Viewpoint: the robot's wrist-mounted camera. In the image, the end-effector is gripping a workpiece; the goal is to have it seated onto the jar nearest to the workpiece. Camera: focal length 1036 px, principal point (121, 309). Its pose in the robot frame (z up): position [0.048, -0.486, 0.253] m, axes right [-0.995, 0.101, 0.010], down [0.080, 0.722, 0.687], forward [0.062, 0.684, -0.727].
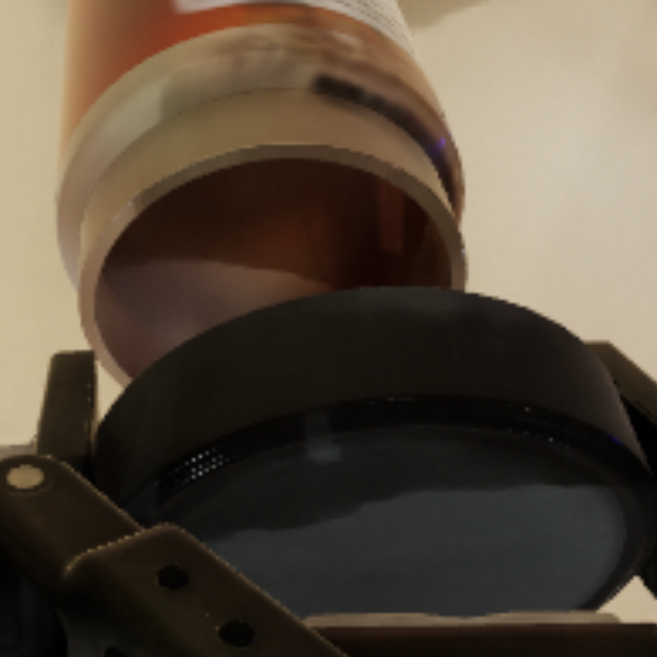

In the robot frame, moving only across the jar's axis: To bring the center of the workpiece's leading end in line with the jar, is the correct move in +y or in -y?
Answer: +y
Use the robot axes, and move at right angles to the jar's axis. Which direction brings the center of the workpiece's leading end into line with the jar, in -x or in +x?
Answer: +x
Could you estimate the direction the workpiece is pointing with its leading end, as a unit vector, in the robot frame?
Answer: [0.00, -0.05, -1.00]
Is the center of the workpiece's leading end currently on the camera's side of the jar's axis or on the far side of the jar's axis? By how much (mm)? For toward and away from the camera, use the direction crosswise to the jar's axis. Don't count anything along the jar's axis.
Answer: 1.0 mm to the camera's side
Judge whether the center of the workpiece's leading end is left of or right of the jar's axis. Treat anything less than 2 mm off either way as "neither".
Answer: Right
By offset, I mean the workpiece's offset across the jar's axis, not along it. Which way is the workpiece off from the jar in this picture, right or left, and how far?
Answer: Right, 6.7 mm
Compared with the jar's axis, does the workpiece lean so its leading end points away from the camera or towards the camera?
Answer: Towards
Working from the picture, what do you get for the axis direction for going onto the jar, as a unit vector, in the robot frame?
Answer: [0.00, 0.00, -1.00]
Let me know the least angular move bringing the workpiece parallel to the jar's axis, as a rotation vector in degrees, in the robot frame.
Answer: [3, 0, 0]
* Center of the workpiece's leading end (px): (346, 466)
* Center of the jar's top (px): (271, 304)
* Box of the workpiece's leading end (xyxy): [88, 284, 615, 593]
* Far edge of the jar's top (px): (296, 426)
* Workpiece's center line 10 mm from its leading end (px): (358, 527)
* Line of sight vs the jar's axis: 43.8°
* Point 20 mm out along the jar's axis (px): (285, 391)
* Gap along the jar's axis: 37.0 mm
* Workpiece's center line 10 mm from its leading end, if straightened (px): (358, 525)
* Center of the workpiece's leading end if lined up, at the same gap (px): (300, 478)
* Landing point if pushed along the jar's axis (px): (309, 292)
